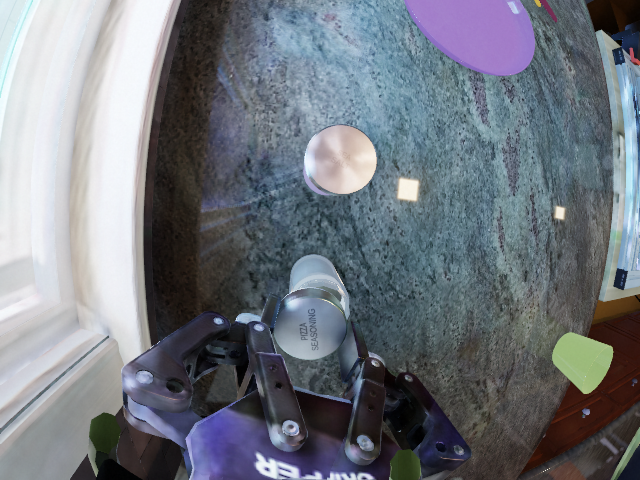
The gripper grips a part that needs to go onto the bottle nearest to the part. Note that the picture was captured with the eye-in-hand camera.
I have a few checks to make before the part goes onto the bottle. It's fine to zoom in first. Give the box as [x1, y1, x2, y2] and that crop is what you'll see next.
[250, 240, 400, 390]
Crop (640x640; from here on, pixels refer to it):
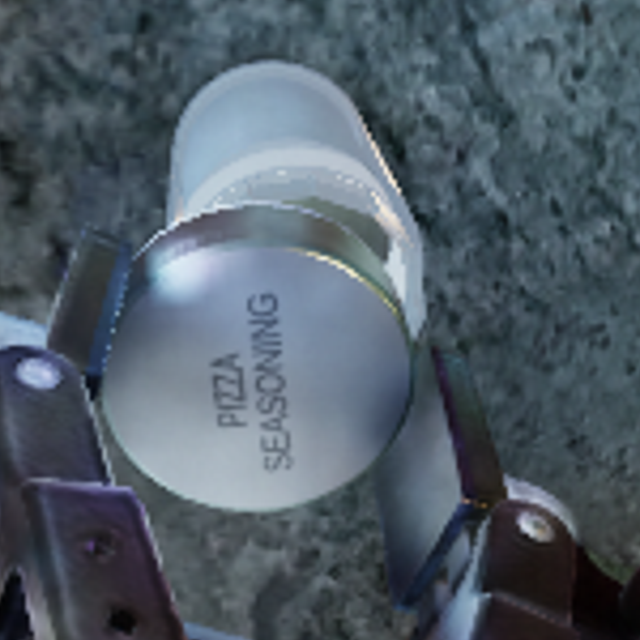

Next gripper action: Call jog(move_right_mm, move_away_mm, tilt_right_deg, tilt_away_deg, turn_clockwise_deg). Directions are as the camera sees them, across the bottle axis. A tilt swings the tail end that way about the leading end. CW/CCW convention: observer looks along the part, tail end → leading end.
jog(7.9, -1.5, 0, -4, 0)
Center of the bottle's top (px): (302, 307)
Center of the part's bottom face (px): (254, 340)
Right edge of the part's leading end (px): (402, 316)
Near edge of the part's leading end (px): (231, 202)
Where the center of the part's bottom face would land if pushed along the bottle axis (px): (252, 324)
